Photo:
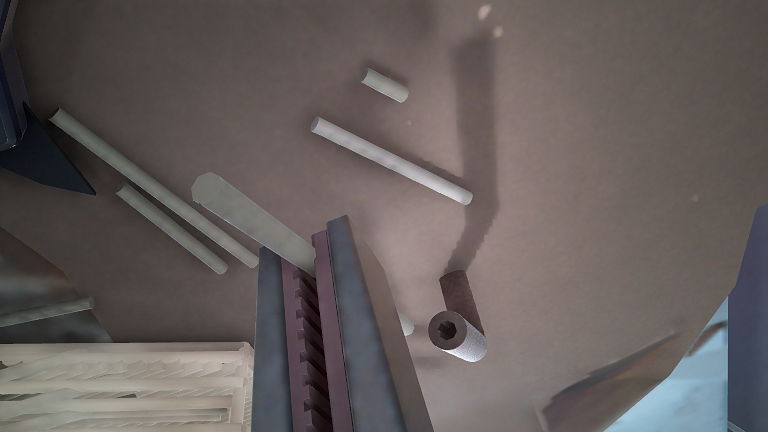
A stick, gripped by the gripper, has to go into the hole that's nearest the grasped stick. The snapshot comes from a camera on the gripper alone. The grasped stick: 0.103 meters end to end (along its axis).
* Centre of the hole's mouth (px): (447, 330)
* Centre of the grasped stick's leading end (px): (406, 327)
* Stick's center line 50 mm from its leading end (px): (344, 284)
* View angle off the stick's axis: 17.6 degrees
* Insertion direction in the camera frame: [0.26, 0.27, 0.93]
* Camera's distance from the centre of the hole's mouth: 18.3 cm
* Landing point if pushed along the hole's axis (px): (411, 329)
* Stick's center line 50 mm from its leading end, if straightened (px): (351, 300)

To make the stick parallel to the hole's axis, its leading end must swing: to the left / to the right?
Left

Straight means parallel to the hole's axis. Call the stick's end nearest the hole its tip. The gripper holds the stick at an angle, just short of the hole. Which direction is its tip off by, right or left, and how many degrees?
Right, 1.6 degrees

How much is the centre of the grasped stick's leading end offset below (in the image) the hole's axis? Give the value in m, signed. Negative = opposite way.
0.000

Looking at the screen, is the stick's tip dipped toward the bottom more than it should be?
Yes

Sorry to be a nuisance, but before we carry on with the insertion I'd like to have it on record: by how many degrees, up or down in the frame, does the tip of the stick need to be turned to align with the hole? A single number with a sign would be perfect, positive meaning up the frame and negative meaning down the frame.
+3.9°
